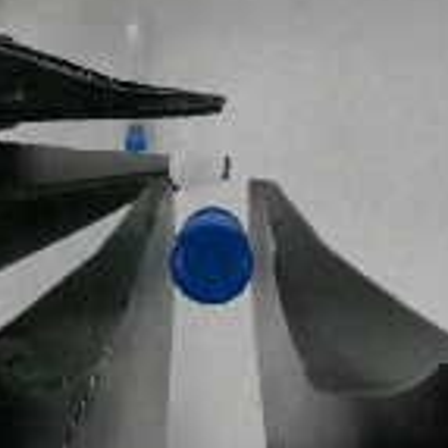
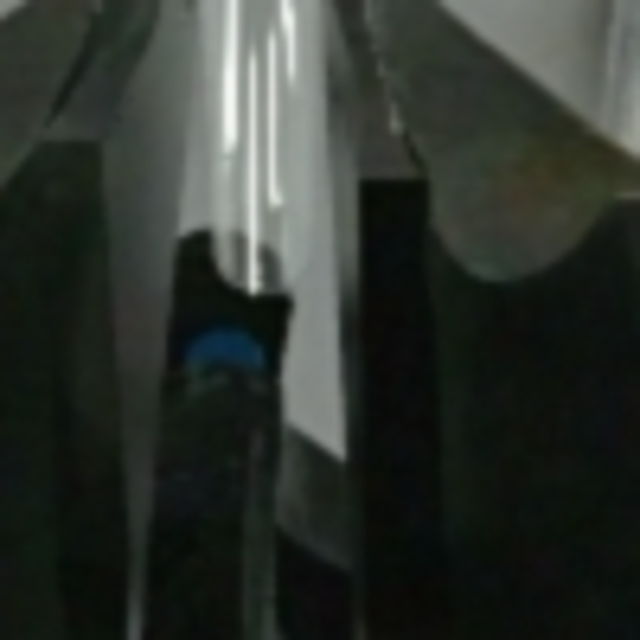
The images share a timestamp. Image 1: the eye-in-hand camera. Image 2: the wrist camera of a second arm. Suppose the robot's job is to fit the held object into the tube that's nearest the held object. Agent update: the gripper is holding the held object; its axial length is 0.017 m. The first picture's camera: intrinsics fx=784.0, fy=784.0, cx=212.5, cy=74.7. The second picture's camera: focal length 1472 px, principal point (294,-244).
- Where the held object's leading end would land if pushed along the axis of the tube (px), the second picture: (216,220)

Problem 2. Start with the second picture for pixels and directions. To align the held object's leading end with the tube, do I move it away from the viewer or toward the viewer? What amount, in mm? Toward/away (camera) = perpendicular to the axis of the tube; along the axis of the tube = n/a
Toward, 4.2 mm

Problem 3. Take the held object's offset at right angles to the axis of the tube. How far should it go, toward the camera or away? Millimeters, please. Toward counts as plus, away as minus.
+4.2 mm
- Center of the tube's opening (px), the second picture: (265,247)

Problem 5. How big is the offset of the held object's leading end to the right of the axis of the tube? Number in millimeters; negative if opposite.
-5.7

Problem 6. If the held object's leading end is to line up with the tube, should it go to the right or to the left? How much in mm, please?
Right, 5.7 mm
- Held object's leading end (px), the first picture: (212,235)
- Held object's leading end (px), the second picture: (224,361)
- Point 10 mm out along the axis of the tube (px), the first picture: (194,176)
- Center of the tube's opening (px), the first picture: (196,167)

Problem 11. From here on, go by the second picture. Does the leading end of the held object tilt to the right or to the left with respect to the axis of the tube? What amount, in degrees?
Hard to tell from this view: somewhere between 11 degrees left and 19 degrees right. I'd look again from closer, or from another side.
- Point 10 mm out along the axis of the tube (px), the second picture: (266,293)
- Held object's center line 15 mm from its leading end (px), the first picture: (211,261)
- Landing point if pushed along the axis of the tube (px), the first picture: (215,194)

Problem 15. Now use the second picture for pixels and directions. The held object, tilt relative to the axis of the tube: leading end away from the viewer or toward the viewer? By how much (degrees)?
Can't tell exactly from this view: somewhere between 26 degrees toward and 4 degrees away. I'd look again from closer, or from another side.

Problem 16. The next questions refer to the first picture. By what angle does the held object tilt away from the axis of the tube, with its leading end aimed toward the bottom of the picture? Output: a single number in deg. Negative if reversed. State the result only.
0

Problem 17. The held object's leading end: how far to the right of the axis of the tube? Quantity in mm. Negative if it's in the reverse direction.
4.1
